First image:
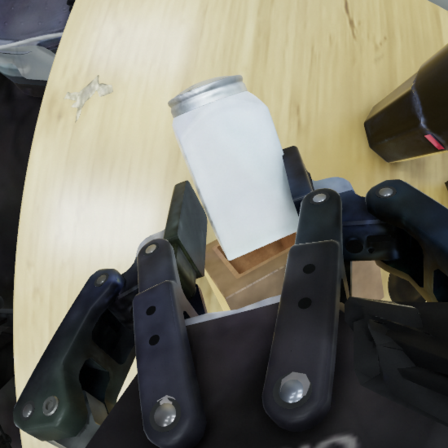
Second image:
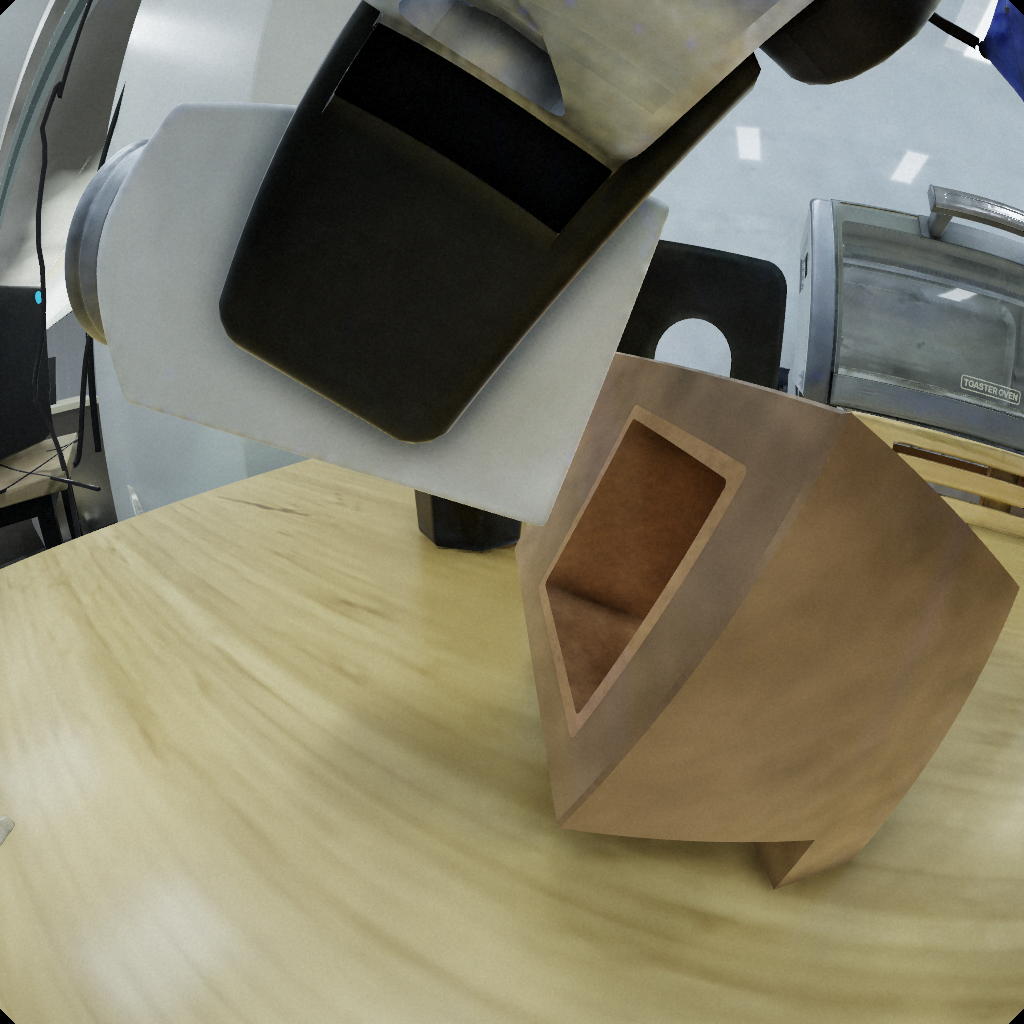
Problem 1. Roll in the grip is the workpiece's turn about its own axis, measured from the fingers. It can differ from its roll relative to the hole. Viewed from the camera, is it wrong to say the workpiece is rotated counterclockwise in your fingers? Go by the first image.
No
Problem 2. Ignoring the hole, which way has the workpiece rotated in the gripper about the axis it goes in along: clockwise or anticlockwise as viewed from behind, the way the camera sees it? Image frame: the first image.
anticlockwise
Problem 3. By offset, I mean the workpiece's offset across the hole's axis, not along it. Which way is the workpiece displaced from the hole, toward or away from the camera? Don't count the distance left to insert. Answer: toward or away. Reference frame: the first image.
toward
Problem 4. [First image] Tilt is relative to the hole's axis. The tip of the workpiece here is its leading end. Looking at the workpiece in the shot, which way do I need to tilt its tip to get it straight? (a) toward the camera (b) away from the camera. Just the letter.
b
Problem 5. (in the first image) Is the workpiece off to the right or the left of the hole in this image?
The right
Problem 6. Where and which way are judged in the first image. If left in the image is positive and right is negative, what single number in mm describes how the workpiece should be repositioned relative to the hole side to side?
+1.9 mm
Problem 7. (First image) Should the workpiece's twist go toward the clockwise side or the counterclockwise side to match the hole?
counterclockwise
